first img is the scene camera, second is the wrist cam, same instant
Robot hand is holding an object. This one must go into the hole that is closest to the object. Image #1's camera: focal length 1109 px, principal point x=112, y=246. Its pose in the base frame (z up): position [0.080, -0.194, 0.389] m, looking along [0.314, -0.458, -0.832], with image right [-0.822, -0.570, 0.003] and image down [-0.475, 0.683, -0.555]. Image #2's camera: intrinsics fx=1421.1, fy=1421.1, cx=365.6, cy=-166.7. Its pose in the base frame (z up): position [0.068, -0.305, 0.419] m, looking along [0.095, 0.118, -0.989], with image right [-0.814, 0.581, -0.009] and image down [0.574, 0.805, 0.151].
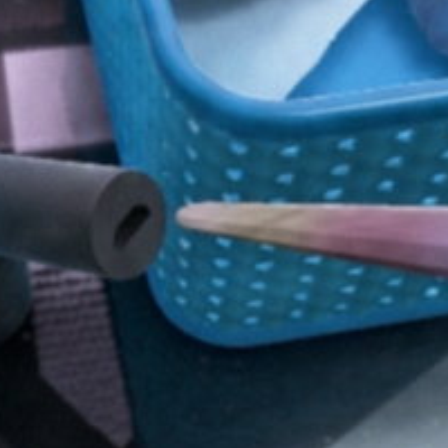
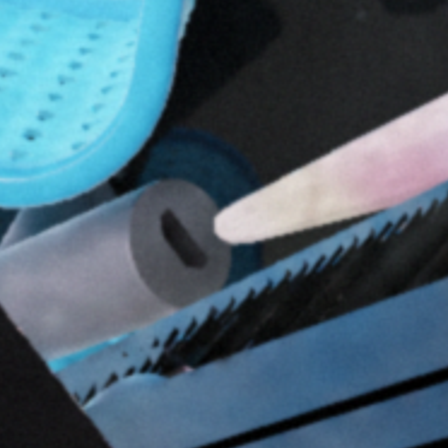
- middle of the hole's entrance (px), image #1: x=130, y=225
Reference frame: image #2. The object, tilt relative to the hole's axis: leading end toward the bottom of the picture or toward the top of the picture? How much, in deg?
1° up
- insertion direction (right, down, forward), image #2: [-0.70, 0.42, 0.58]
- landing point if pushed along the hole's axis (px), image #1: x=123, y=205
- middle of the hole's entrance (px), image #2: x=181, y=242
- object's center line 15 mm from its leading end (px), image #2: x=313, y=196
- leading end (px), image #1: x=179, y=213
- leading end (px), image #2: x=219, y=233
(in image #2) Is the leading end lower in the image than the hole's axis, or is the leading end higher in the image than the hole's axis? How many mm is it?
1 mm lower
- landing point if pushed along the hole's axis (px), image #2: x=164, y=255
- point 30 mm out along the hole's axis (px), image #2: x=372, y=165
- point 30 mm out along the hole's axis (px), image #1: x=327, y=256
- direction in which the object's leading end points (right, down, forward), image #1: [-0.70, -0.10, 0.71]
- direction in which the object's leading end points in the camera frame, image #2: [-0.68, 0.41, 0.61]
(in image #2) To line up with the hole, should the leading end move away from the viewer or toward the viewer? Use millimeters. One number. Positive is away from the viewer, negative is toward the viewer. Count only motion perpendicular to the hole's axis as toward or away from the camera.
3
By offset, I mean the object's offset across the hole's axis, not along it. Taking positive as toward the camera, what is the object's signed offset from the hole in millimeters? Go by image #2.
+3 mm
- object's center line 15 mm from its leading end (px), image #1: x=278, y=223
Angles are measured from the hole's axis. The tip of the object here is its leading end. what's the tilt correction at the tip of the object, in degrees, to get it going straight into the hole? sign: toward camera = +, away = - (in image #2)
+2°
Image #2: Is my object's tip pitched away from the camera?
Yes.
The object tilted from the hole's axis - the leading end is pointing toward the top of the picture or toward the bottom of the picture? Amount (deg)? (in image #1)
1° down
